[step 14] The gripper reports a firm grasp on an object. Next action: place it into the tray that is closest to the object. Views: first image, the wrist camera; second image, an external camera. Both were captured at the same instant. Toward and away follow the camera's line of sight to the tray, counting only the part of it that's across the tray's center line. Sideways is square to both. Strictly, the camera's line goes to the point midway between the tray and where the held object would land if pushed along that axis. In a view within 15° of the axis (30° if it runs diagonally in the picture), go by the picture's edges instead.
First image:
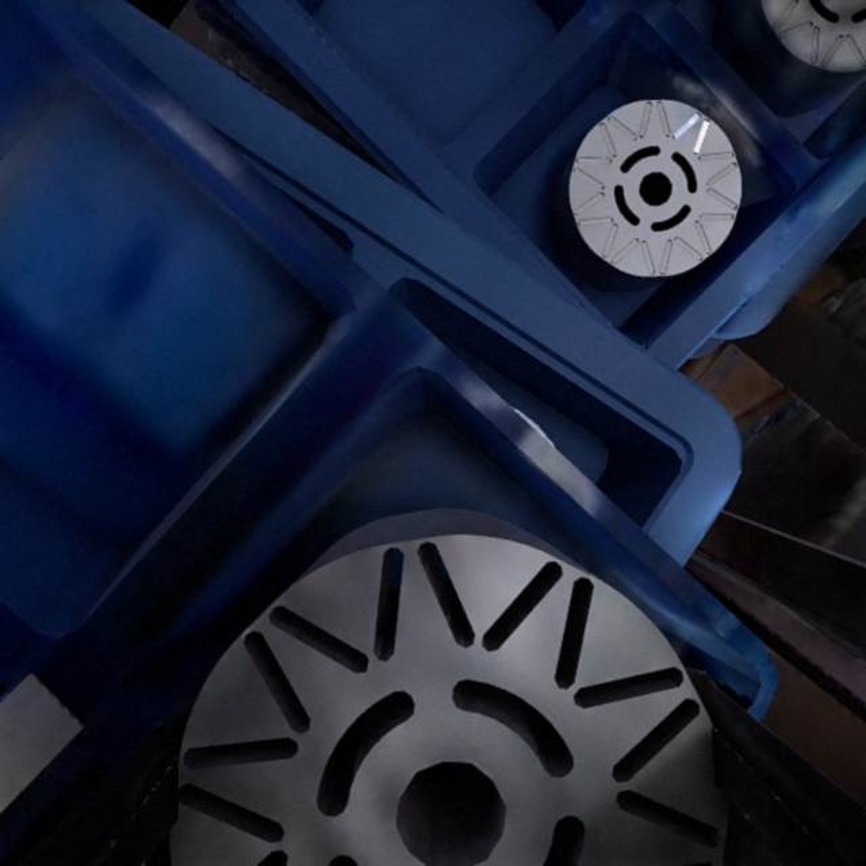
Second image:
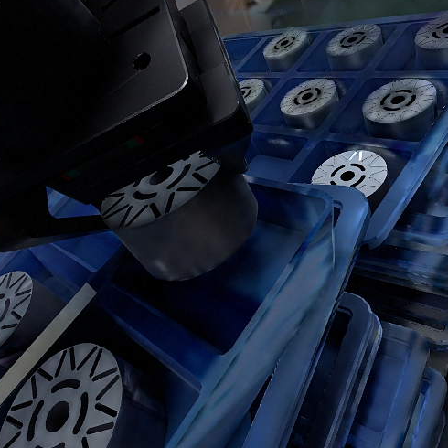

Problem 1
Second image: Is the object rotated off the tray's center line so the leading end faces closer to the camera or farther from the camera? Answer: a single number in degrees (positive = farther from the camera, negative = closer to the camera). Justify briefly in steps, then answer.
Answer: If it were straight, the object would be seen about 51° from end-on
It's seen about 56° from end-on
Its rear end leans 56 - 51 = 5° farther from the camera, so its leading end points closer to the camera
Answer: -5
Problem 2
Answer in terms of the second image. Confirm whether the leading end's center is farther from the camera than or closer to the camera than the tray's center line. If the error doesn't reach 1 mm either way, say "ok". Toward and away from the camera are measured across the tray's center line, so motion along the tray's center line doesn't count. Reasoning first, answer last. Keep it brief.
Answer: The second image: leading end at (198, 229), tray at (208, 244)
The first image: leading end at (441, 692), tray at (444, 687)
Let g be the gap along the axis, d the offset away from the second image's camera, and s the offset to the right in the second image
s ≈ 0.9 mm
In the second image it looks 10.4 mm out along the axis: 0.74 g + 0.67 d = 10.4
In the first image it looks 0.8 mm out along the axis: 0.46 g - 0.83 d - 0.32 s = 0.8
Solving: g = 10.1 mm, d = 4.3 mm
Answer: farther
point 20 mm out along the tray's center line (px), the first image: (448, 741)
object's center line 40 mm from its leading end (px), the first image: (451, 813)
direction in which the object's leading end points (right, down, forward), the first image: [-0.02, 0.04, 1.00]
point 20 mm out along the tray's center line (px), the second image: (191, 223)
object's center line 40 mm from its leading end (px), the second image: (161, 176)
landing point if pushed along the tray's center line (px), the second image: (206, 239)
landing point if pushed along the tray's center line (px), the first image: (439, 669)
